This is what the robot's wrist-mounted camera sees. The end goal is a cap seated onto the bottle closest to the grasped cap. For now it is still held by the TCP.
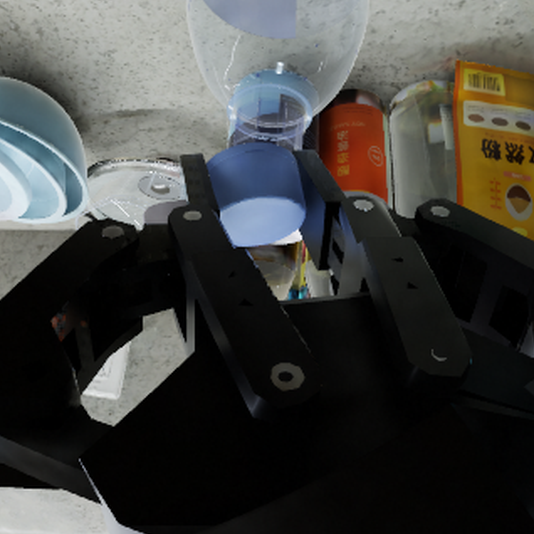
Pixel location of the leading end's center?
(249, 172)

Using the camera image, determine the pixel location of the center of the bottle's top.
(266, 153)

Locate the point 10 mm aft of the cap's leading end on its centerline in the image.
(253, 199)

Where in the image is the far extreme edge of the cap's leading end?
(247, 198)

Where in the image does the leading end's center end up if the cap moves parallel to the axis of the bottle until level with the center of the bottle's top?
(253, 137)

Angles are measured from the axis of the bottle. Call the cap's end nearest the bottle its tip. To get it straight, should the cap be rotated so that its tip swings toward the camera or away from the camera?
Toward the camera

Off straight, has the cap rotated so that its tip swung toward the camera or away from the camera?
Away from the camera

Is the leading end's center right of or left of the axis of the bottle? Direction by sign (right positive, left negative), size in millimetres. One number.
-5

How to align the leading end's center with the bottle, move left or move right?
right

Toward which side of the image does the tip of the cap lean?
Left

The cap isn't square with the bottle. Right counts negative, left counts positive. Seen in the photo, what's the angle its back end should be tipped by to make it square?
13°

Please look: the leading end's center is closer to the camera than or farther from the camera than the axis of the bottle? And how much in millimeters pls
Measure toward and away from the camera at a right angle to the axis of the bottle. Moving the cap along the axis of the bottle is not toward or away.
9 mm closer

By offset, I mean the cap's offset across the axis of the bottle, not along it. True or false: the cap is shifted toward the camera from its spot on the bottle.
True
